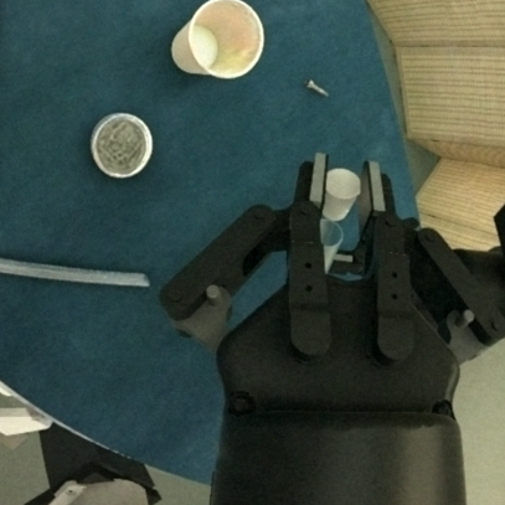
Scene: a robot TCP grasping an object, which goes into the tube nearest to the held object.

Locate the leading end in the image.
(333, 210)

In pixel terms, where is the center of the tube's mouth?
(326, 232)

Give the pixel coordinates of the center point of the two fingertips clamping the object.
(343, 178)

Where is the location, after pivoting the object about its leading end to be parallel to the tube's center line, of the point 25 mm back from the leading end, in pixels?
(343, 183)

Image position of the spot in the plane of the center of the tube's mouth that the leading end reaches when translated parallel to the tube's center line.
(328, 224)

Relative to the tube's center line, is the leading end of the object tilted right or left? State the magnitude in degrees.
Right, 1°

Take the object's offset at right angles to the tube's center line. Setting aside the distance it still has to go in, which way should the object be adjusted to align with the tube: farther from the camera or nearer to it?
Nearer

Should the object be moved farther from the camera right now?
No
